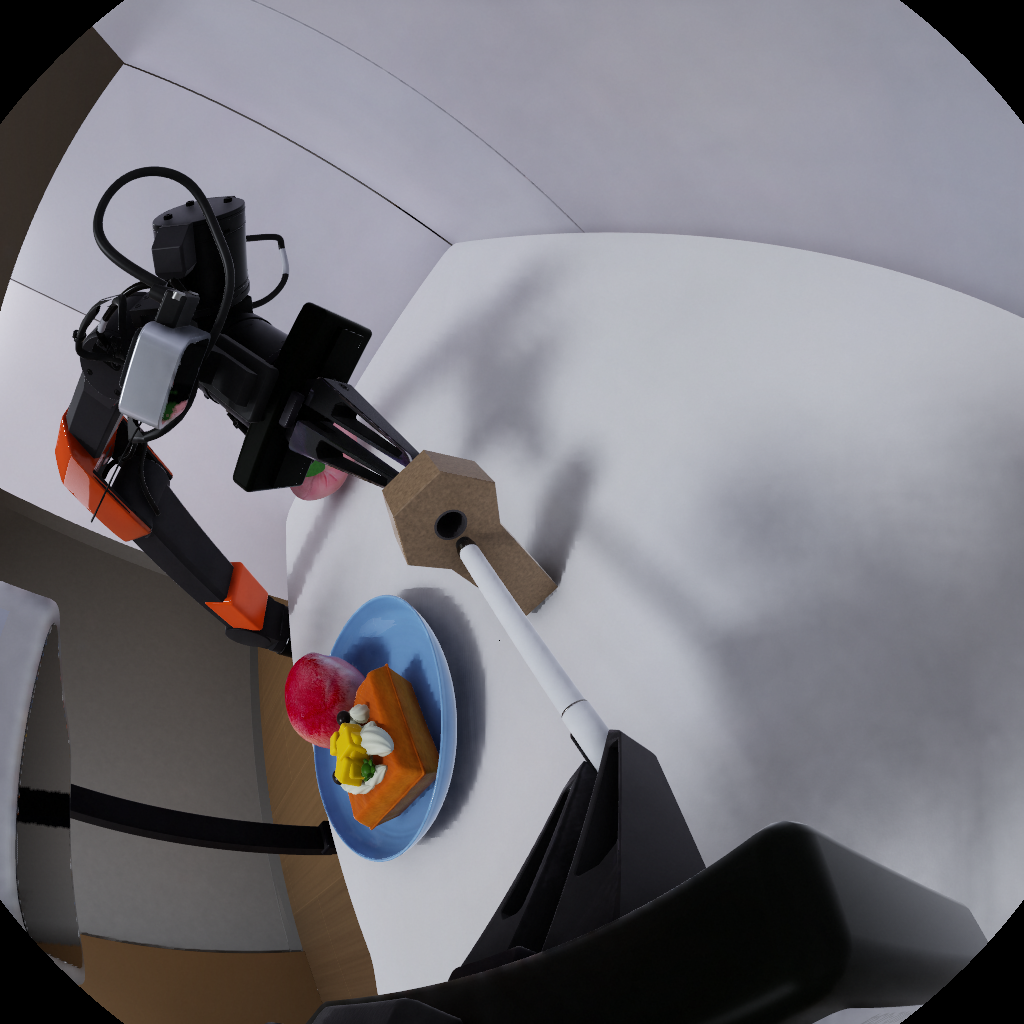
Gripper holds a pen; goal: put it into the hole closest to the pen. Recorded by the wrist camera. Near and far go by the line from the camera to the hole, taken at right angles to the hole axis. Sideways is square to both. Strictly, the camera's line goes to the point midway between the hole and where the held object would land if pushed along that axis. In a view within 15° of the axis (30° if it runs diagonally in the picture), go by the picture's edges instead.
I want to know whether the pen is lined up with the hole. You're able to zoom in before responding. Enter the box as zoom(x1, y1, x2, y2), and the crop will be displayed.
zoom(400, 500, 510, 610)
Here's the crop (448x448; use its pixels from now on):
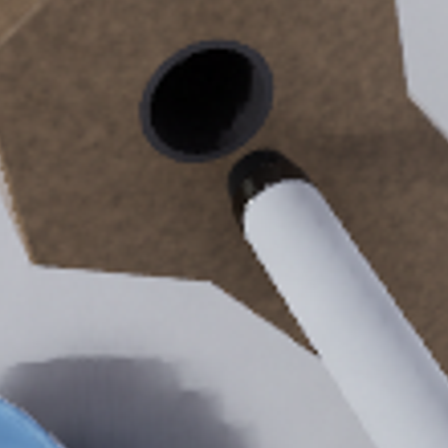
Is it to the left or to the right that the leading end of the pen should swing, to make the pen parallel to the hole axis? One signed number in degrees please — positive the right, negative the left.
-0.7
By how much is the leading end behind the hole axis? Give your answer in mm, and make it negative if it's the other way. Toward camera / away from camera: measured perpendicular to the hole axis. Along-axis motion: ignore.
7.8
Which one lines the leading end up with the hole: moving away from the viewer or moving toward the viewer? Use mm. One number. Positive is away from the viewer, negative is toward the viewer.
-7.8
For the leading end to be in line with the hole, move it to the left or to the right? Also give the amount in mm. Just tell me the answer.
Left, 0.1 mm
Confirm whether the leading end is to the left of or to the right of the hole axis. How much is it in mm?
Right, 0.1 mm
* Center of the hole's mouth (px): (207, 102)
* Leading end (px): (252, 167)
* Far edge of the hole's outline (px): (234, 142)
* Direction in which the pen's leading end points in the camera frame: [-0.43, -0.49, 0.75]
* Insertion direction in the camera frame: [-0.44, -0.47, 0.77]
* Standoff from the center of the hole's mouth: 3.4 mm
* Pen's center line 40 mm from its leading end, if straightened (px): (412, 403)
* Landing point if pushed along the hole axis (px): (241, 150)
